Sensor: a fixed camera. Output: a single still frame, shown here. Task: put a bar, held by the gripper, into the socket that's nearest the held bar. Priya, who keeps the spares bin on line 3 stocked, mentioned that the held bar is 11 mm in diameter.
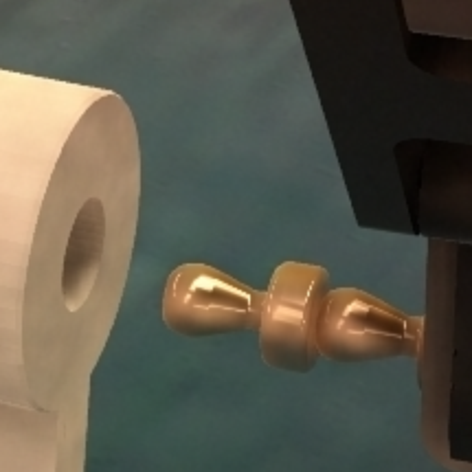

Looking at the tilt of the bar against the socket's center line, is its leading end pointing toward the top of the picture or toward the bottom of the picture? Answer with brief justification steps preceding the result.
Leading end at (168, 296)
20 mm back along its center line: (358, 327)
If it were straight, that would be at (355, 336)
The difference has a component of 8.8 px toward the top of the picture
At about 9.93 px/mm, that's 8.8 / 9.93 = 0.9 mm
Its tail end leans asin(0.9 / 20) = 3° that way, so its leading end points toward the bottom of the picture
=> Down
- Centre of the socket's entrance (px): (83, 253)
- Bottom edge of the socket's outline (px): (71, 311)
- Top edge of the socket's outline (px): (96, 196)
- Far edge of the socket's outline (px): (101, 257)
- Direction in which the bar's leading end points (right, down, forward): [-0.95, -0.17, 0.26]
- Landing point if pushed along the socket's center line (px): (79, 277)
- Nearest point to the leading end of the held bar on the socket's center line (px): (172, 272)
